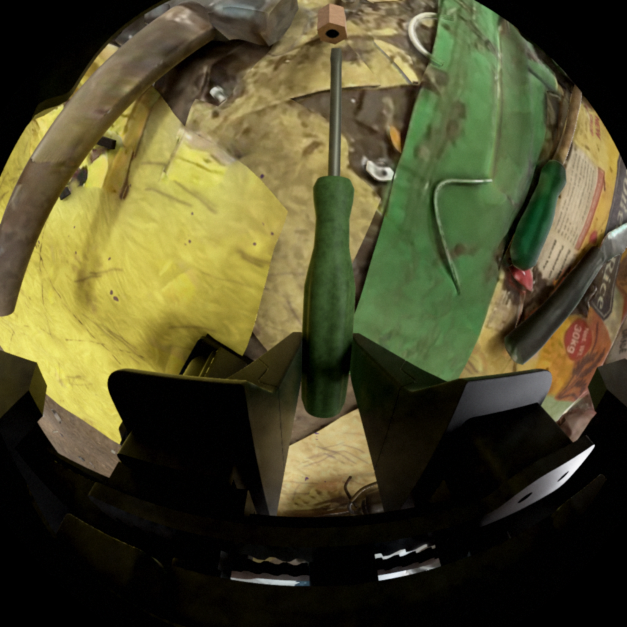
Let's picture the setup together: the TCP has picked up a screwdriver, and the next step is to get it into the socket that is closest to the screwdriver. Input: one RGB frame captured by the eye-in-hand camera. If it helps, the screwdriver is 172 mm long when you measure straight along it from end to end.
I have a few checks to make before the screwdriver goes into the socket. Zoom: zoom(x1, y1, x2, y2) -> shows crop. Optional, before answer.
zoom(290, 0, 390, 100)
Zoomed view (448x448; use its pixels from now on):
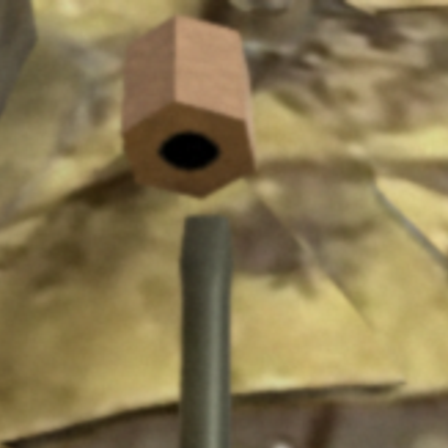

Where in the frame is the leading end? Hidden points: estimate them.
[206, 217]

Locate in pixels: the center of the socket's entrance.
[189, 151]

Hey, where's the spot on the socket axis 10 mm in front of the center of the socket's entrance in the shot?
[189, 188]

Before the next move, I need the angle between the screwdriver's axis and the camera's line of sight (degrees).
44

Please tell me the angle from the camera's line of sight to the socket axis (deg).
30

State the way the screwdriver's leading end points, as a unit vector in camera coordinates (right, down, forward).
[0.04, -0.97, -0.24]

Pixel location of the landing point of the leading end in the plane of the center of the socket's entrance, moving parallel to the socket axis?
[204, 128]

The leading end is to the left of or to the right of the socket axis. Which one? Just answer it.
right

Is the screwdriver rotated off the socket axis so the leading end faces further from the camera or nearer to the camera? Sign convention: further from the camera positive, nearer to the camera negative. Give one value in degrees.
-11

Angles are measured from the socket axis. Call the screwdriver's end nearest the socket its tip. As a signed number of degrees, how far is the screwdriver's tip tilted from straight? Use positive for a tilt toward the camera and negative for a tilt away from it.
+11°

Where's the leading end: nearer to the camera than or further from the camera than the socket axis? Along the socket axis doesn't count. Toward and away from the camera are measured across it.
nearer

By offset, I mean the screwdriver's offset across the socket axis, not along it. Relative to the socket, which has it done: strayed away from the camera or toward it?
toward

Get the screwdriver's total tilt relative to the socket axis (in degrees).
11
